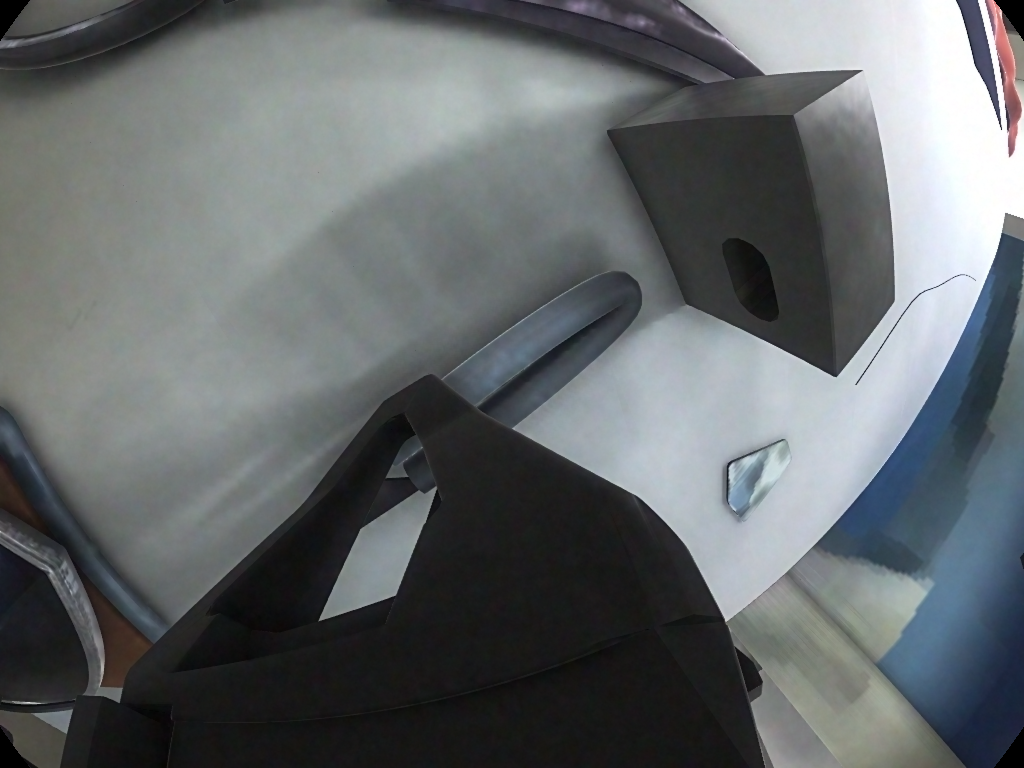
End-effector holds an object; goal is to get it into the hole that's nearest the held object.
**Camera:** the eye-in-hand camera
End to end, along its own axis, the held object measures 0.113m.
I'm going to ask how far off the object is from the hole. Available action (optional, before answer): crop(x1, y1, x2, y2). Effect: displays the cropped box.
crop(390, 90, 850, 550)
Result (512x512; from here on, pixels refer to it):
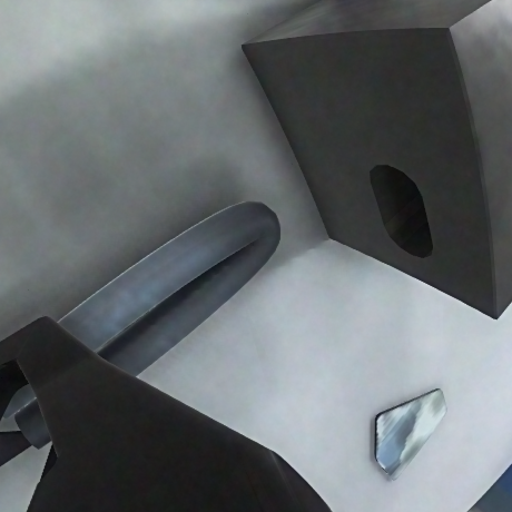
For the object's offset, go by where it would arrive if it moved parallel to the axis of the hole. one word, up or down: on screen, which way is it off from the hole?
up
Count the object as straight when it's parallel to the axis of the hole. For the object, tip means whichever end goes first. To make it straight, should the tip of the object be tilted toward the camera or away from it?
The tip should be tilted 4° toward the camera.
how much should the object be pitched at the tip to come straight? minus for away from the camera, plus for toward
+4°
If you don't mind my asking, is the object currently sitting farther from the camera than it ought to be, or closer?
farther
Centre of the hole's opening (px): [401, 212]
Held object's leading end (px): [273, 215]
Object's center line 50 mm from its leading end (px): [89, 356]
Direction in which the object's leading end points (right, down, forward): [0.79, -0.61, 0.07]
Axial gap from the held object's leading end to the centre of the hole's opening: 2.16 cm
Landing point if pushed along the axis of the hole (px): [338, 164]
